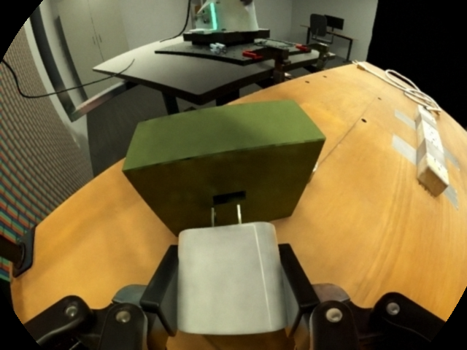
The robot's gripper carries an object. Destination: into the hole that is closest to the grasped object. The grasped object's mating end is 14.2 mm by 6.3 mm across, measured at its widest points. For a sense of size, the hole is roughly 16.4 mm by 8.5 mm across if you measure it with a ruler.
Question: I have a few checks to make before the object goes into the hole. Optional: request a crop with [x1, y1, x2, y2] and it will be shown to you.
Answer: [130, 170, 310, 350]
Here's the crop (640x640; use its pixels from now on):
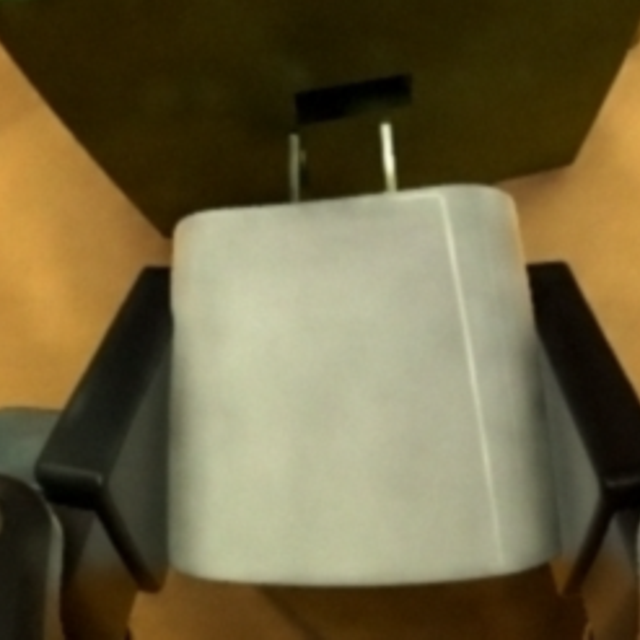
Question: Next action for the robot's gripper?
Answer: Swing the object's back end 6.6° right, pivoting on its leading end. Roll it 6.4° clockwise, as seen from its back end. Move the object 2 mm right and 4 mm closer to the camera. Then push it straight in.
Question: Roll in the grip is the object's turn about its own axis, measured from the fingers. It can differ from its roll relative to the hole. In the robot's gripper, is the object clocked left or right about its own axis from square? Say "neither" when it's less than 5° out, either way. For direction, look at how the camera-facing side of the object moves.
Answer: Left
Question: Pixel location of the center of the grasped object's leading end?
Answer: [342, 128]
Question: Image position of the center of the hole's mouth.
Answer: [352, 100]
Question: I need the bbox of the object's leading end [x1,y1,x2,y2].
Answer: [288, 111, 395, 143]
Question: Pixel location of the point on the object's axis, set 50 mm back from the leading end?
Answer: [364, 501]
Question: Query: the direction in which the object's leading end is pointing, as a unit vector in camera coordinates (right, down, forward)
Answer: [-0.06, -0.78, 0.62]
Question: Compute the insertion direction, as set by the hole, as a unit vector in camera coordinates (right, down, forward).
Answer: [-0.18, -0.76, 0.63]
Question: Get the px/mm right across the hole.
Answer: 7.3
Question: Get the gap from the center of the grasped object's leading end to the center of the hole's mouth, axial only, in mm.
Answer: 2 mm
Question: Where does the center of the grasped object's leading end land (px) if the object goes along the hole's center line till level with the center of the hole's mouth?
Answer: [340, 118]
